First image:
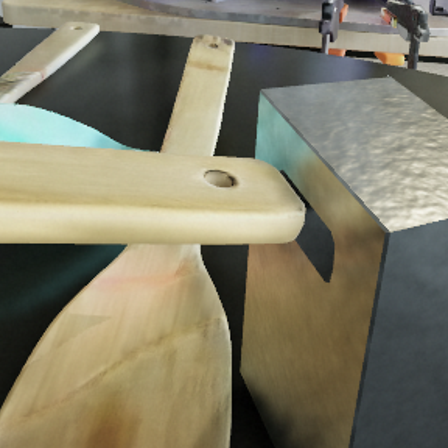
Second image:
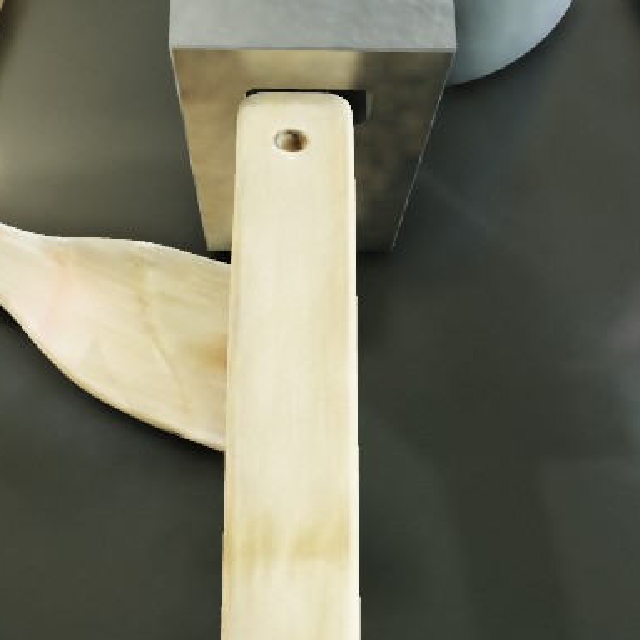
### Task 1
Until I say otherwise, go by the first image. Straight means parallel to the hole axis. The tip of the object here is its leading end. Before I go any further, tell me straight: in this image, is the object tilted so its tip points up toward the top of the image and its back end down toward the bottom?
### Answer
No
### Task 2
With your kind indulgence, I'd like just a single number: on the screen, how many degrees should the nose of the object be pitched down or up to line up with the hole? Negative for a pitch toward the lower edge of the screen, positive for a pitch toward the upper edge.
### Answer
+9.5°
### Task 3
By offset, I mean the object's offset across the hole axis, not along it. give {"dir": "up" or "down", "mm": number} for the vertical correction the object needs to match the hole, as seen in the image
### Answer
{"dir": "down", "mm": 5.8}
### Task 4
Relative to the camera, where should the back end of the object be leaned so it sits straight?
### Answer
Away from the camera
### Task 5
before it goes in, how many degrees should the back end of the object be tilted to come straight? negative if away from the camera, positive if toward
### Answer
-6.1°
